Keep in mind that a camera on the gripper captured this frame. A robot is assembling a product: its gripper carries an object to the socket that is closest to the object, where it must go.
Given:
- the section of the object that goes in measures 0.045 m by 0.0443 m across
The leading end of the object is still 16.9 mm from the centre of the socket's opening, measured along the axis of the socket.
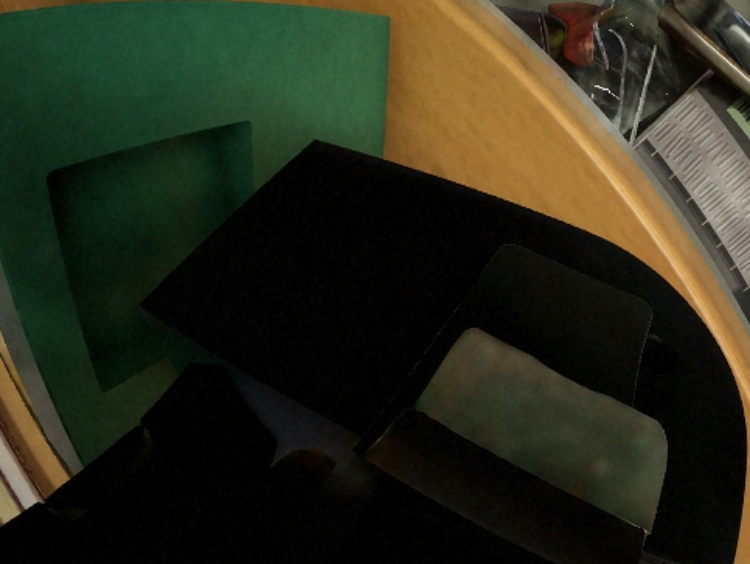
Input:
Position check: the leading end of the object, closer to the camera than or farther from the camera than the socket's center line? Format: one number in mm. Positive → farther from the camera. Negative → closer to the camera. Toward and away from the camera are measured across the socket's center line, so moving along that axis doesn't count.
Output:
8
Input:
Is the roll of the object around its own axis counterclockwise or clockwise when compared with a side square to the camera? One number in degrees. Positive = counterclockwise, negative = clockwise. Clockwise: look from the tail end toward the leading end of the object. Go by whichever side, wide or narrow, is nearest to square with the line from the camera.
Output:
-31.0
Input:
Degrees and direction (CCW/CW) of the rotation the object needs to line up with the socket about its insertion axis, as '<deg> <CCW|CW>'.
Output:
17.8 CW
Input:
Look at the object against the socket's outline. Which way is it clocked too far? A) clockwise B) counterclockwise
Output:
B
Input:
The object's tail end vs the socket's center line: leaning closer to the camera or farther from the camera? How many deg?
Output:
10.3 degrees farther
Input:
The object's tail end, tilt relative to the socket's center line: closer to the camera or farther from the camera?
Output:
Farther
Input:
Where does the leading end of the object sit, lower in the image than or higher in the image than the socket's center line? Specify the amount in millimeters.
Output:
1 mm lower
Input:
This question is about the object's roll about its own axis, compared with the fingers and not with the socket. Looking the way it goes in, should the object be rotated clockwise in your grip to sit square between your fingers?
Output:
Yes
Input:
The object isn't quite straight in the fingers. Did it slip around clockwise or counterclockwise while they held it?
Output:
It slipped around counterclockwise, 6.6 degrees.
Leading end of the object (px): [256, 295]
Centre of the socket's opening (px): [173, 252]
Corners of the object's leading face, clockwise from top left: [134, 302], [311, 136], [321, 291], [212, 435]
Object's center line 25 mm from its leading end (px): [376, 349]
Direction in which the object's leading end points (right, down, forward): [-0.86, -0.35, 0.37]
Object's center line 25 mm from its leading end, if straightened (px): [368, 346]
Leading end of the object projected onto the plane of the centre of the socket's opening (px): [199, 268]
